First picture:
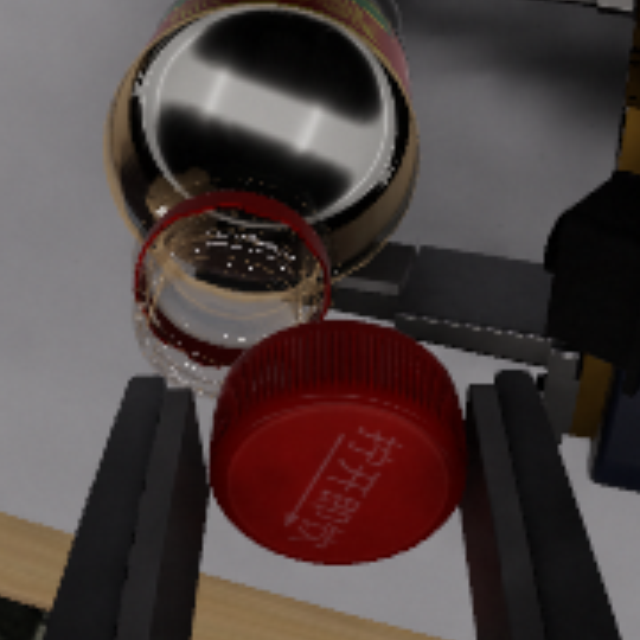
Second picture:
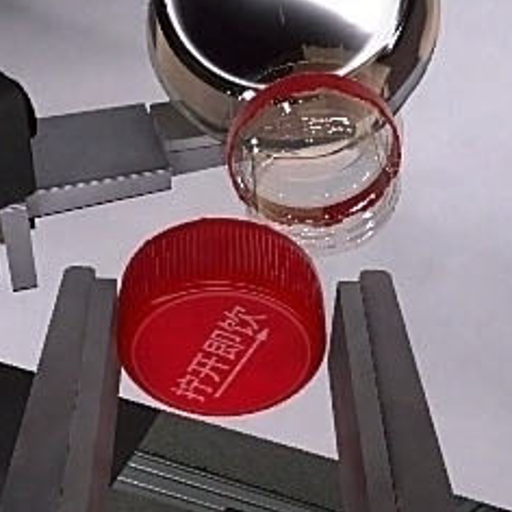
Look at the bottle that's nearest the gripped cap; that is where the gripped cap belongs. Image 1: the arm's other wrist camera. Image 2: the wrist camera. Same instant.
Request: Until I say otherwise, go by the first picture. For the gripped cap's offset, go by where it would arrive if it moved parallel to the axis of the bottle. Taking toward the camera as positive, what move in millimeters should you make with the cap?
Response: -4 mm
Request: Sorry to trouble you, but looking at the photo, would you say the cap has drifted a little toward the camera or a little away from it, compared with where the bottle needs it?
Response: toward
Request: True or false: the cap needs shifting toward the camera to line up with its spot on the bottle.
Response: False
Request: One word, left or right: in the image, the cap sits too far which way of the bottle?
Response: right
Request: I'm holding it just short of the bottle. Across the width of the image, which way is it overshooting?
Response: To the right.
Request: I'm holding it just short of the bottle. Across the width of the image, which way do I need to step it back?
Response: To the left.
